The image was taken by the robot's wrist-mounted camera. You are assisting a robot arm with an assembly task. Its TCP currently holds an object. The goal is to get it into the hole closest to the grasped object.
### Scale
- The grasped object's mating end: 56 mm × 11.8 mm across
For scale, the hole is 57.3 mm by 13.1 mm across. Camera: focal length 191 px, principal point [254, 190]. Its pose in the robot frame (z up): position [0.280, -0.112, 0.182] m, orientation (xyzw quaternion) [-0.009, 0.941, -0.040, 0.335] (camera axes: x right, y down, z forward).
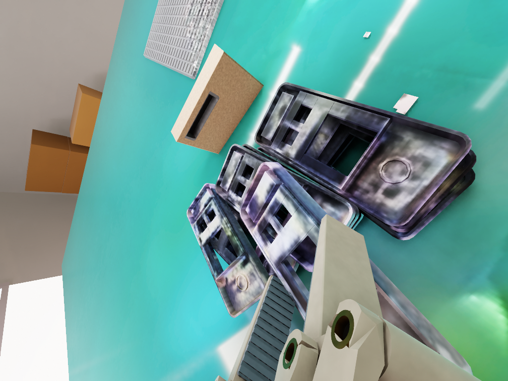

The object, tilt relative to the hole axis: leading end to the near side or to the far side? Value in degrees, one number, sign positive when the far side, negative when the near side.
3
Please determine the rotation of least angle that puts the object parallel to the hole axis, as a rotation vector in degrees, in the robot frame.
[-1, -1, -2]
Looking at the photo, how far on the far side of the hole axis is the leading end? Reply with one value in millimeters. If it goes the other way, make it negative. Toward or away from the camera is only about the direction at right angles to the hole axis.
-19
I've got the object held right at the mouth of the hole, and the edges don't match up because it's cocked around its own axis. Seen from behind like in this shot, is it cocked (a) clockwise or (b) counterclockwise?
b
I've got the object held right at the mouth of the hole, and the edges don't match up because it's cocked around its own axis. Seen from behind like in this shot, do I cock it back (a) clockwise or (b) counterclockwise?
a
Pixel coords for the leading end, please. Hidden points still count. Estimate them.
[255, 187]
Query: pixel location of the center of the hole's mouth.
[201, 118]
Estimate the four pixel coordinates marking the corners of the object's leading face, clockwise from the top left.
[261, 161], [274, 161], [249, 207], [238, 209]
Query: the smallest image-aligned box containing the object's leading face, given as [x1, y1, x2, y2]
[238, 161, 274, 209]
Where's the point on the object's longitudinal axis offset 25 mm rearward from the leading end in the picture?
[273, 211]
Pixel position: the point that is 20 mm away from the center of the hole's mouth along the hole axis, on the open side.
[208, 127]
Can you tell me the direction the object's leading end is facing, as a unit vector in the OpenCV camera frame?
[-0.50, -0.68, 0.53]
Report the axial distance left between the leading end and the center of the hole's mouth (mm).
131
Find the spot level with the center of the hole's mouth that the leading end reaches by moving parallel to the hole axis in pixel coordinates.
[195, 104]
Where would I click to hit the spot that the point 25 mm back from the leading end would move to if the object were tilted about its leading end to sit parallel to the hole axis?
[272, 212]
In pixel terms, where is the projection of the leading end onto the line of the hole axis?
[258, 198]
